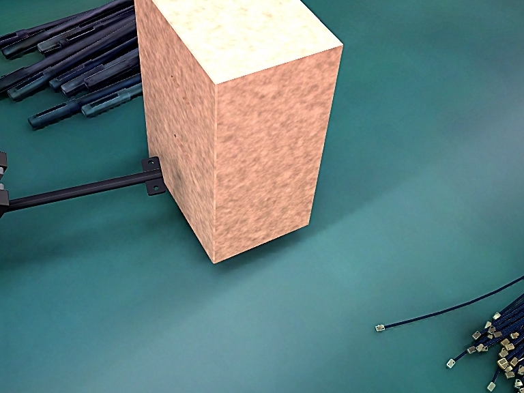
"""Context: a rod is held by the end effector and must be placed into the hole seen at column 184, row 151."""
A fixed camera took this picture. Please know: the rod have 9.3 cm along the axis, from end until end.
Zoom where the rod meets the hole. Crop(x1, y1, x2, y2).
crop(40, 70, 270, 300)
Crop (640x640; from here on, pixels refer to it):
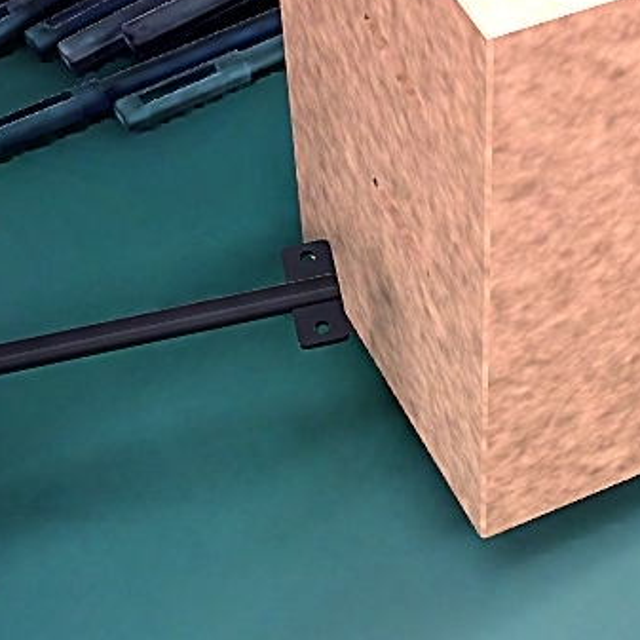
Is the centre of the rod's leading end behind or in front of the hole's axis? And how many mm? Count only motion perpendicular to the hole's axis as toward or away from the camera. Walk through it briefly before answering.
Leading end at [339, 286], hole at [401, 225]
Gap along the axis ≈ 9.2 mm
Pushed straight in, it lands at [397, 266]
Its miss has a component of 17.3 px away from the viewer
Scale that way ≈ 1.87 px/mm
Offset = 17.3 / 1.87 = 9.3 mm
Answer: Behind, 9.3 mm
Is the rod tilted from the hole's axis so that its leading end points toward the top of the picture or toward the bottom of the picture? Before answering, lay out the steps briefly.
Leading end at [339, 286]
30 mm back along its center line: [133, 331]
If it were straight, that would be at [141, 356]
The difference has a component of 27.0 px toward the top of the picture
At about 7.08 px/mm, that's 27.0 / 7.08 = 3.8 mm
Its tail end leans asin(3.8 / 30) = 7° that way, so its leading end points toward the bottom of the picture
Answer: Down
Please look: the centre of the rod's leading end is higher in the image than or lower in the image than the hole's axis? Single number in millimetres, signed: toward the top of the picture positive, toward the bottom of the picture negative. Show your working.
Leading end at [339, 286], hole at [401, 225]
Gap along the axis ≈ 9.2 mm
Pushed straight in, it lands at [397, 266]
Its miss has a component of 37.8 px toward the bottom of the picture
Scale that way ≈ 6.92 px/mm
Offset = 37.8 / 6.92 = 5.5 mm
Answer: -5.5
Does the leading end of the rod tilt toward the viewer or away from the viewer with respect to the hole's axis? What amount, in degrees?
Toward, 14°
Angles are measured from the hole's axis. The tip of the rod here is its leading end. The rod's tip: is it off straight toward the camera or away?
Toward, by 14°.
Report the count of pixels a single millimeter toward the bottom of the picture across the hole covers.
7.1
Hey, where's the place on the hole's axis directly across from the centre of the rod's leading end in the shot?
[341, 245]
